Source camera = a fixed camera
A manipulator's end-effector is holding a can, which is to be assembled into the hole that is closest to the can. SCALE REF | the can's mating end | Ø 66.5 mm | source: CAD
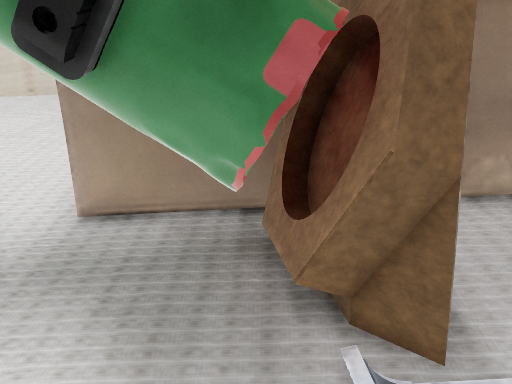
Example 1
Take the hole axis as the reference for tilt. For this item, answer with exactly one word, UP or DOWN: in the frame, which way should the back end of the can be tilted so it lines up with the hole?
DOWN
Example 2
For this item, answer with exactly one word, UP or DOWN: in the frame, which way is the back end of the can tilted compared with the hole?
UP
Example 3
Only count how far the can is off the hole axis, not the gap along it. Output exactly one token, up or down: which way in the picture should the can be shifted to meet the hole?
down
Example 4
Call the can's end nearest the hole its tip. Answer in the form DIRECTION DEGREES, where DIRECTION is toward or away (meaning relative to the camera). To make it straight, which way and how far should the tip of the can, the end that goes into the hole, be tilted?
away 13
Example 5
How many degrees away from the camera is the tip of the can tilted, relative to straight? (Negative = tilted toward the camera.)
-13°
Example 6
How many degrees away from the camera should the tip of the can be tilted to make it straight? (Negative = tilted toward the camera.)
13°
